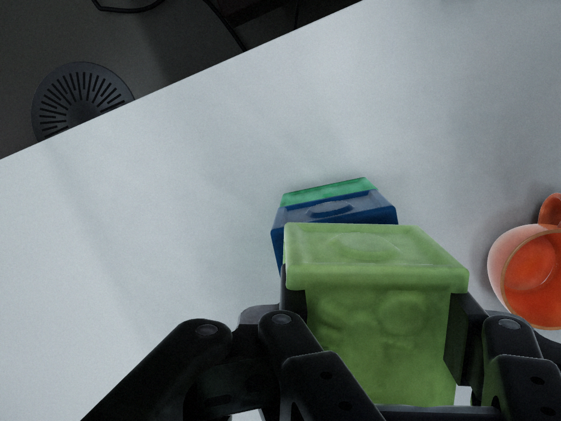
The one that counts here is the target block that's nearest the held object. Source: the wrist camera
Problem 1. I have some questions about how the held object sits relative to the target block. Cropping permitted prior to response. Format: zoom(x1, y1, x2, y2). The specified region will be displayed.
zoom(200, 90, 470, 360)
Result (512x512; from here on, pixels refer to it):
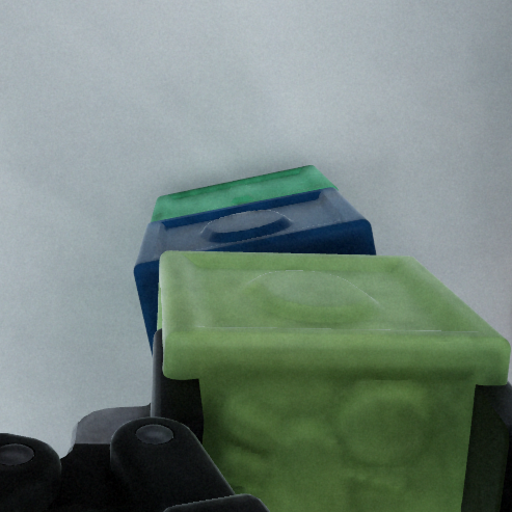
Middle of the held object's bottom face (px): (279, 371)
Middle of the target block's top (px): (272, 358)
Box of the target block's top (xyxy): [131, 218, 411, 489]
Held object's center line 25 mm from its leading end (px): (298, 420)
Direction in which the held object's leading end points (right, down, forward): [-0.01, -0.22, 0.98]
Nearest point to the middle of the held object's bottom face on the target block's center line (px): (275, 371)
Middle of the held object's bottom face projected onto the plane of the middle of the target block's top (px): (276, 359)

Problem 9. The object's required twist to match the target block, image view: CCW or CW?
CCW

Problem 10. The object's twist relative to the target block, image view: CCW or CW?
CW

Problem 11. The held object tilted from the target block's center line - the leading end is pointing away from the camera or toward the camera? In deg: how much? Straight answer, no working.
3.0 degrees toward

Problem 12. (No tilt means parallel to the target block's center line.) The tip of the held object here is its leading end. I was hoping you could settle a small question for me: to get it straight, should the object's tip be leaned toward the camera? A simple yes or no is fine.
No

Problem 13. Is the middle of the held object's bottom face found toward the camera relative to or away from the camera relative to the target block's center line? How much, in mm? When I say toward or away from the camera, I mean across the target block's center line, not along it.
0.3 mm away

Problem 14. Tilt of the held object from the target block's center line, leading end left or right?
Left
